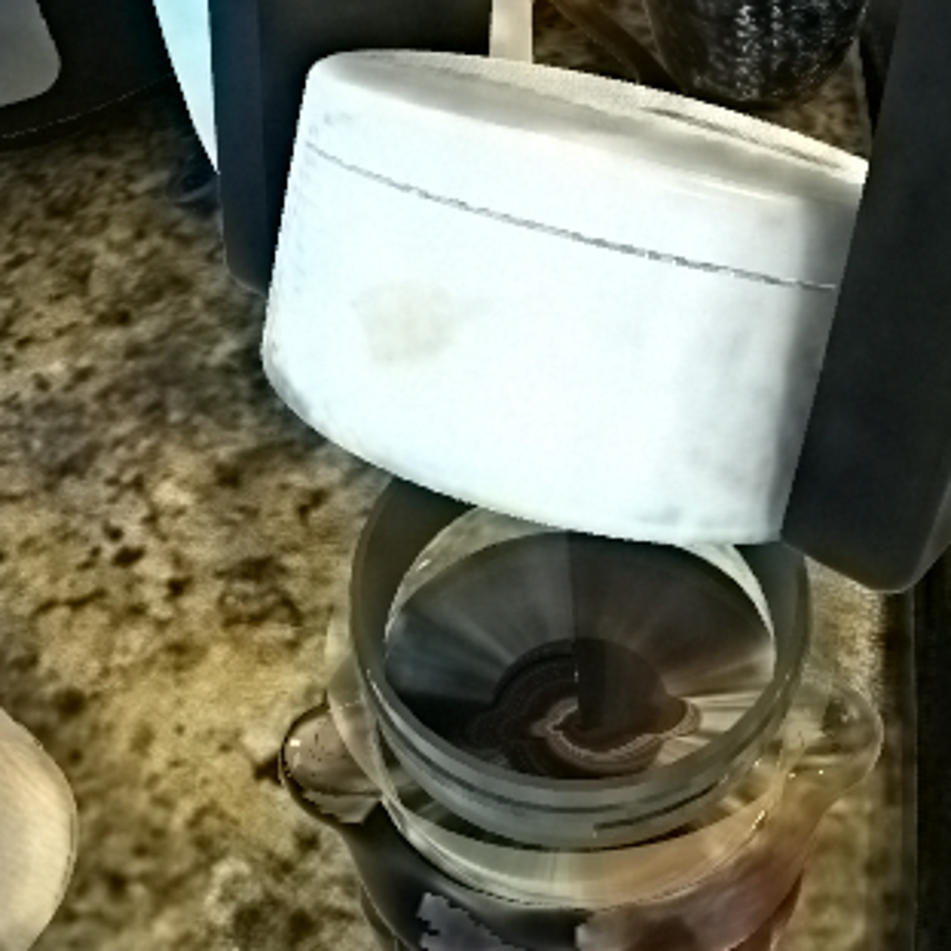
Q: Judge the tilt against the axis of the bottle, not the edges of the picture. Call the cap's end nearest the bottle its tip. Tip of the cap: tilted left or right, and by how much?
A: Left by 14°

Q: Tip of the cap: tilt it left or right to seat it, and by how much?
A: Right by 14°

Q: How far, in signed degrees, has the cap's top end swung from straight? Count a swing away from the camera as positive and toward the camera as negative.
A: +28°

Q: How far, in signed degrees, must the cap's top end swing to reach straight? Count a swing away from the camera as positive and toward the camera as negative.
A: -28°

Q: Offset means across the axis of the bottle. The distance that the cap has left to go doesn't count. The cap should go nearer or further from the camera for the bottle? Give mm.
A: Nearer, 8.0 mm.
